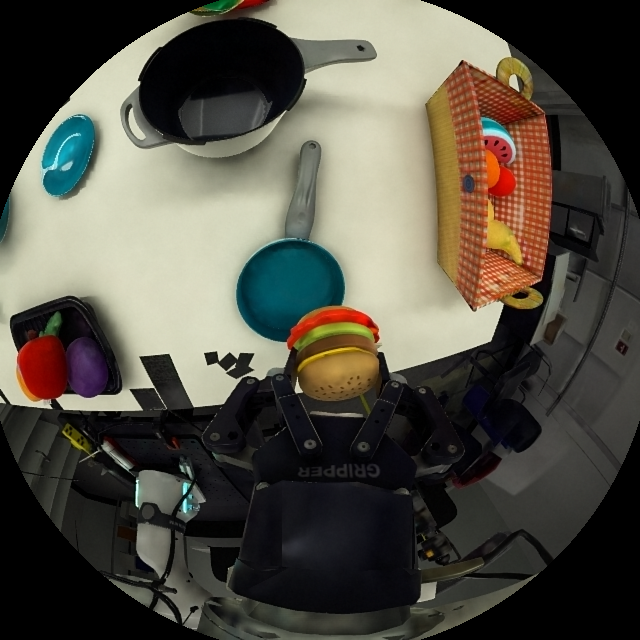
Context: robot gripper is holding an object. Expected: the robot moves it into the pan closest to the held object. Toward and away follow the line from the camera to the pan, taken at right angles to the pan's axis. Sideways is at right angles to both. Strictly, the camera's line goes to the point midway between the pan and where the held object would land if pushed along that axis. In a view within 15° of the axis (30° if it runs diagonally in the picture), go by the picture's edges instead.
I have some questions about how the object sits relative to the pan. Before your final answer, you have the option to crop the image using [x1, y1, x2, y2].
[210, 180, 460, 430]
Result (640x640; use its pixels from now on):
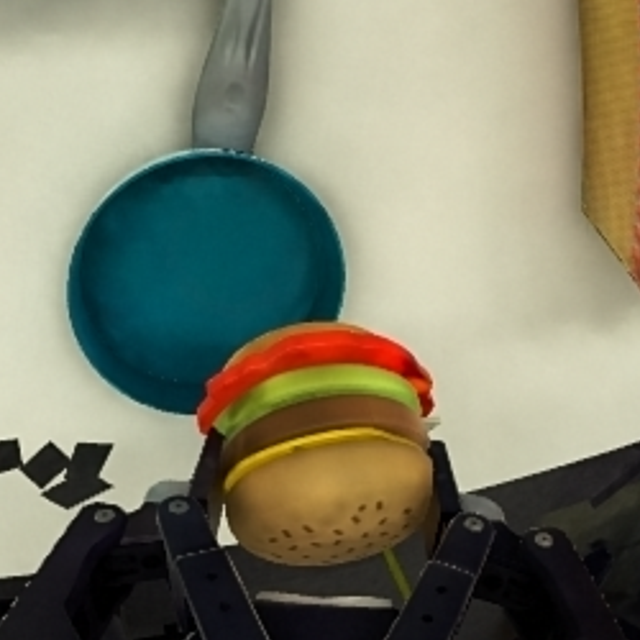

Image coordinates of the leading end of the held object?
(305, 373)

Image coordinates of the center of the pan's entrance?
(210, 295)

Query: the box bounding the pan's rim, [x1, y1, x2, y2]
[71, 157, 341, 411]

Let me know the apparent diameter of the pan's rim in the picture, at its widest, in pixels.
274

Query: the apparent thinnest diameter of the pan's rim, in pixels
250

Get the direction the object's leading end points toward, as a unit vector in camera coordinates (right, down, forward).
[-0.14, -0.80, 0.59]

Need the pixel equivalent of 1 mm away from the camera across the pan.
2.3

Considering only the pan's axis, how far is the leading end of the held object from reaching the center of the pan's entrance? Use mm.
Hard to tell from this far: probably 25 to 50 mm. A closer look would settle it.

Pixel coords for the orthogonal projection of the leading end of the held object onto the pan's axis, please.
(231, 349)

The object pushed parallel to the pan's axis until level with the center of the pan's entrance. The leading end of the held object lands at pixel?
(272, 316)

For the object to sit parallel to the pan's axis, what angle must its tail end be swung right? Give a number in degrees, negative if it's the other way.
14

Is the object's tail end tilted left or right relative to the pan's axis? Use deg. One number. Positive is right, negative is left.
-14

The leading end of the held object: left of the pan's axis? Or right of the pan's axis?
Right

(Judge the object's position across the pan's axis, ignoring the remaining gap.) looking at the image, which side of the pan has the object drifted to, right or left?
right

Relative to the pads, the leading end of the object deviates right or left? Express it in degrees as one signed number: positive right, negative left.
-13

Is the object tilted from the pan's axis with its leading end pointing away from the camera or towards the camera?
Towards

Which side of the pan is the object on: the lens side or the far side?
the far side

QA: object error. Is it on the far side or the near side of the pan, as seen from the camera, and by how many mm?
Far side, 21.5 mm
